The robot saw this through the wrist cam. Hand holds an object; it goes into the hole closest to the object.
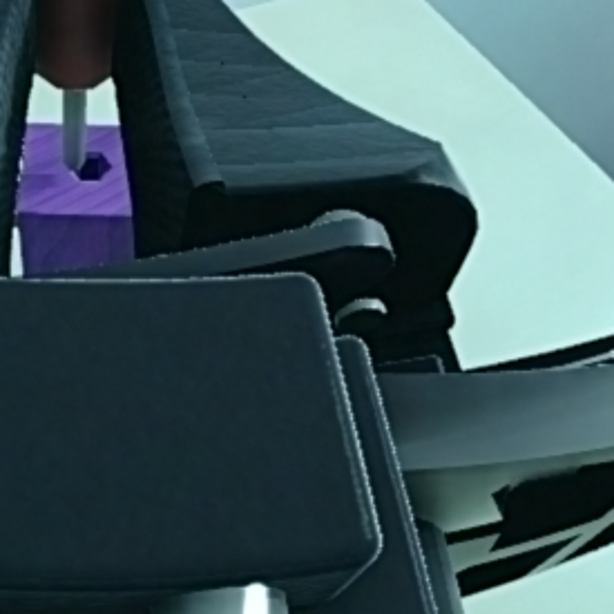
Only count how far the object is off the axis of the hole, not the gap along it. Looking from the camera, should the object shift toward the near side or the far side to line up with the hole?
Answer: Far side
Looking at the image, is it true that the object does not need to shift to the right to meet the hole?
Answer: No
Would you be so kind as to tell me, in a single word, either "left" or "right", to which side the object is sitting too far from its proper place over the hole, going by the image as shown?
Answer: left
